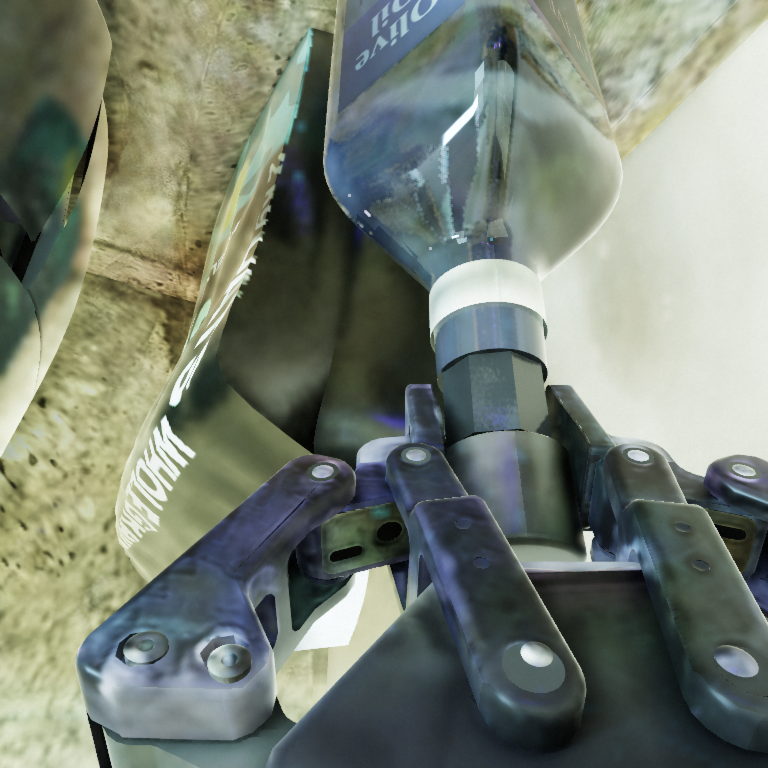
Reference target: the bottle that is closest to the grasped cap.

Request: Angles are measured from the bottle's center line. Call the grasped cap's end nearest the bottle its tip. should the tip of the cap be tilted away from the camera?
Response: no
